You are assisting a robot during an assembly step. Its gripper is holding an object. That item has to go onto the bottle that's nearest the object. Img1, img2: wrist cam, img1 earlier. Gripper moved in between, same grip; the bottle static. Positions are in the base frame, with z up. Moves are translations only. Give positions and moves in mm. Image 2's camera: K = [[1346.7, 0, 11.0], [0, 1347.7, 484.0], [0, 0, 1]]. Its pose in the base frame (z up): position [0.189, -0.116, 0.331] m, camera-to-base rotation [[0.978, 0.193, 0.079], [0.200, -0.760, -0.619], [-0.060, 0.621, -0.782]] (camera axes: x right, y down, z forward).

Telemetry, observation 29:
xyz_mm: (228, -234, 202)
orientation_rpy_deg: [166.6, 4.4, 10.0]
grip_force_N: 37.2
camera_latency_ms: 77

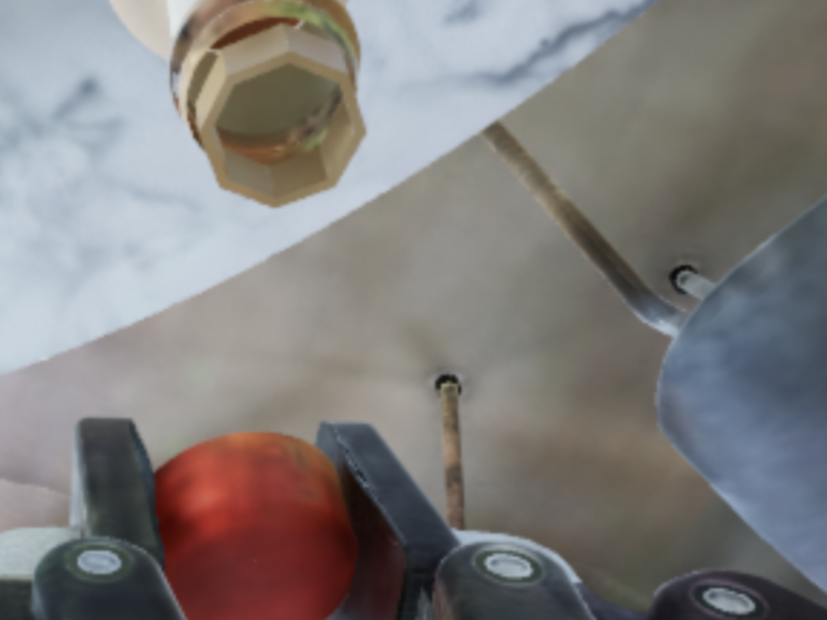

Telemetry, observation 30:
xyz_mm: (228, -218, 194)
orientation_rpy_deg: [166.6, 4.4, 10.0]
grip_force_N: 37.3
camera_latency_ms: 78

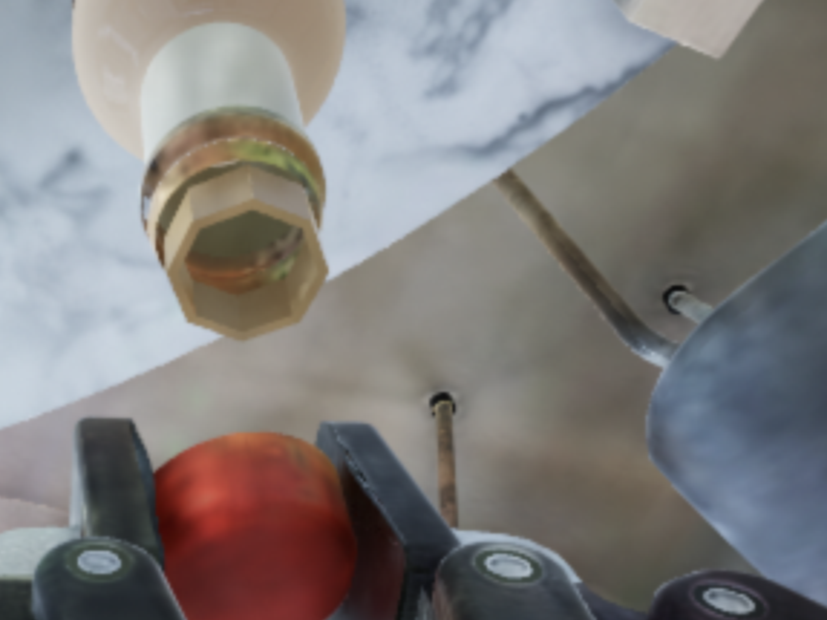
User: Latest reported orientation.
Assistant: [166.6, 4.4, 10.0]
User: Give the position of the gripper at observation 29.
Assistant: (228, -234, 202)
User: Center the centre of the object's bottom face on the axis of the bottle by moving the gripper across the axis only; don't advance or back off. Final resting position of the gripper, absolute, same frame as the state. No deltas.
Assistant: (227, -203, 194)
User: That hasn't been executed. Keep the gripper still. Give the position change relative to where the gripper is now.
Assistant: (0, 0, 0)
